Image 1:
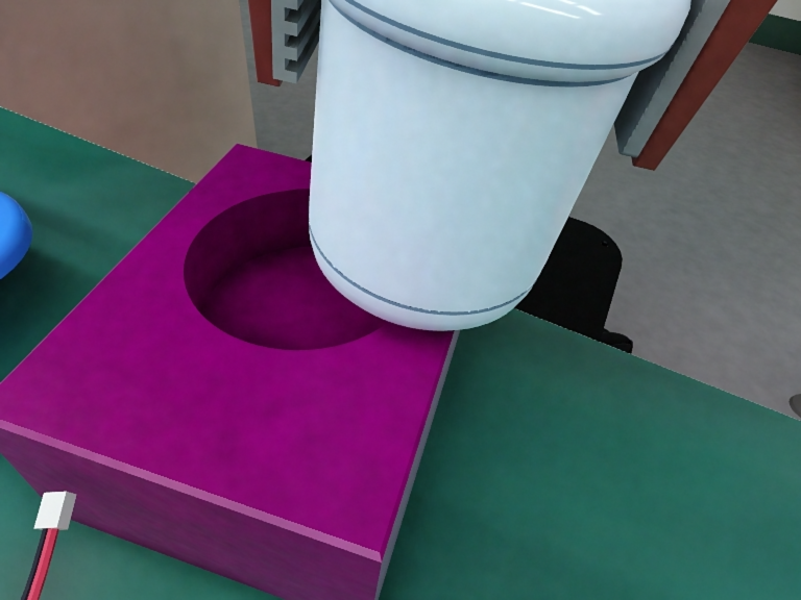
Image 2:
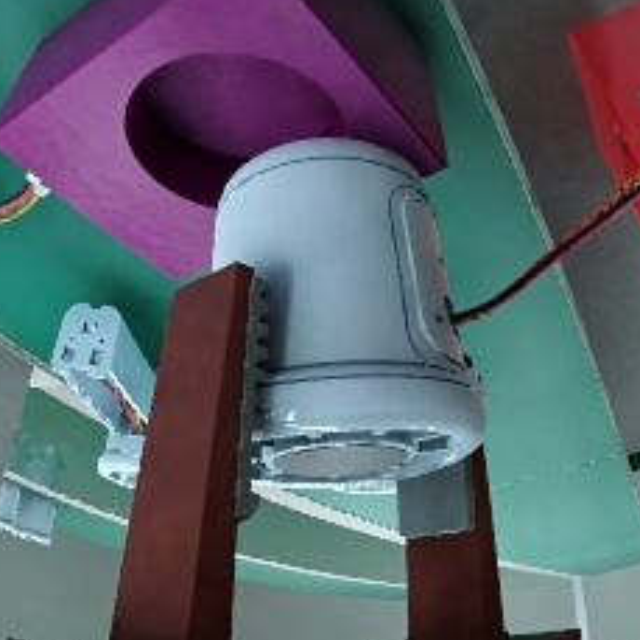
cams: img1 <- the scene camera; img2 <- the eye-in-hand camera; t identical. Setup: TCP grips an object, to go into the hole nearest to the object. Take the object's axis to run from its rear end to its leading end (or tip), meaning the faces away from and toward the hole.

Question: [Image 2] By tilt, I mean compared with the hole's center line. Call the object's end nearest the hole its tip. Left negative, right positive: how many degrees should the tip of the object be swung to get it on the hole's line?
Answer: 4°

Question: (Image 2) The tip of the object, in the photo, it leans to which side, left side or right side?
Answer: left

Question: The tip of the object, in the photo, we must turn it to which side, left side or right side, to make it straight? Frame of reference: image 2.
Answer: right

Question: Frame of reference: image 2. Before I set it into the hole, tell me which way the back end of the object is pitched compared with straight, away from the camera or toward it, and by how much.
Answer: Away from the camera by 2°

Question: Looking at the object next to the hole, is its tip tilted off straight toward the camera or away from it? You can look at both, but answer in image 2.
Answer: Its tip is tilted off toward the camera.

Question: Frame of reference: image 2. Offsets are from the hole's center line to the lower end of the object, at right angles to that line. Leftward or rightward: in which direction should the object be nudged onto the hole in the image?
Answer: Leftward

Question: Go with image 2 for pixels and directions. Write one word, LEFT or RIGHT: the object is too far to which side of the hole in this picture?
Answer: RIGHT

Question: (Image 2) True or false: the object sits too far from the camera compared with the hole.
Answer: True

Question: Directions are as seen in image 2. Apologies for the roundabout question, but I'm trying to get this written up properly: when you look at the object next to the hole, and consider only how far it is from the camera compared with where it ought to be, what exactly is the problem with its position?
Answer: It's too far from the camera
